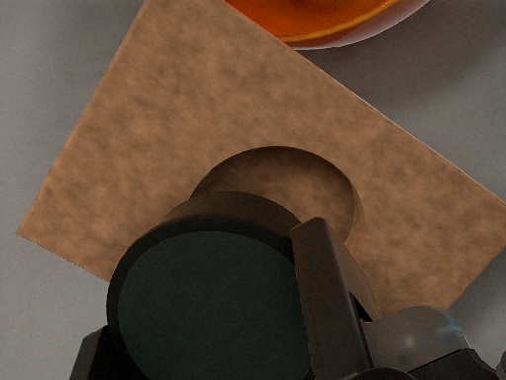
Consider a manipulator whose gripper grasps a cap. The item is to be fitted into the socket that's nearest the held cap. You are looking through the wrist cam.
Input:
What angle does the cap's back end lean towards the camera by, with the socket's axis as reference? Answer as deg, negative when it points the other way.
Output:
+3.7
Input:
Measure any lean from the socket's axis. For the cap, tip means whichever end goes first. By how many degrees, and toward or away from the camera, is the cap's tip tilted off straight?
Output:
3.7 degrees, away from the camera.
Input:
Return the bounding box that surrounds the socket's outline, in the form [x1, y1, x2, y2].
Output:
[181, 146, 365, 312]
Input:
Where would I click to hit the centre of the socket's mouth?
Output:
x=273, y=235
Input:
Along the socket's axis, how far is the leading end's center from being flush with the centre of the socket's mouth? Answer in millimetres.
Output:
4.4 mm
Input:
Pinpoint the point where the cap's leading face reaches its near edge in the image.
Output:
x=226, y=190
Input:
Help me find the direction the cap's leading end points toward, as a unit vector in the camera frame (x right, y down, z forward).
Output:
[0.12, -0.32, 0.94]
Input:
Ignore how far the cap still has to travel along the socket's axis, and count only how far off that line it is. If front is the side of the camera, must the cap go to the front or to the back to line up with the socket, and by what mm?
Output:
To the front, 8.1 mm.
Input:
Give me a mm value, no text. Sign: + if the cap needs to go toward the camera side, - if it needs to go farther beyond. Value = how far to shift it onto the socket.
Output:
8.1
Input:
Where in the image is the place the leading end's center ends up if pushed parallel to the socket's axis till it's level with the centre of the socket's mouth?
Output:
x=233, y=267
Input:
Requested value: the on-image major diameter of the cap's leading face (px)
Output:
183 px
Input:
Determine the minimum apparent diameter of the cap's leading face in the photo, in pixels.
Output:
161 px
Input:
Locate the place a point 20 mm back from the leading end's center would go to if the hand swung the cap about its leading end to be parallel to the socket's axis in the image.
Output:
x=232, y=330
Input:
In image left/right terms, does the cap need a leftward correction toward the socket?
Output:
No
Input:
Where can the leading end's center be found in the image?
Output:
x=233, y=277
